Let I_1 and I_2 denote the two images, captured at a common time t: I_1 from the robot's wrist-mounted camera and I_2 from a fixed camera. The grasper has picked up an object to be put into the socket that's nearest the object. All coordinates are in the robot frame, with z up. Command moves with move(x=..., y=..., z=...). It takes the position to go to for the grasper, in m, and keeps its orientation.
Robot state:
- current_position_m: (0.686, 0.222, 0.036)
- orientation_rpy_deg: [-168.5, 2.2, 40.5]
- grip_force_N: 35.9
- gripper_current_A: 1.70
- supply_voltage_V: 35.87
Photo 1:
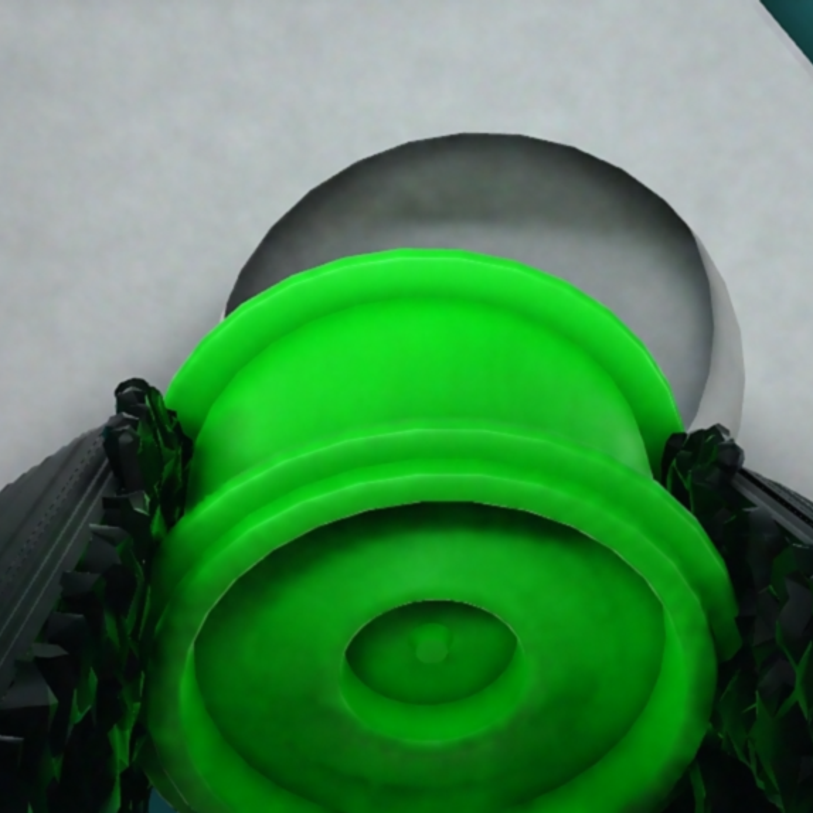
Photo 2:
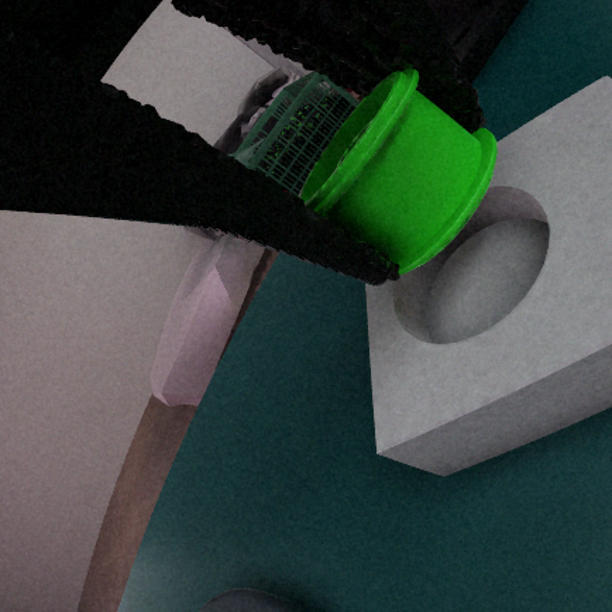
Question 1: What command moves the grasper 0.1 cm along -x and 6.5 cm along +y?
move(x=0.685, y=0.287, z=0.036)
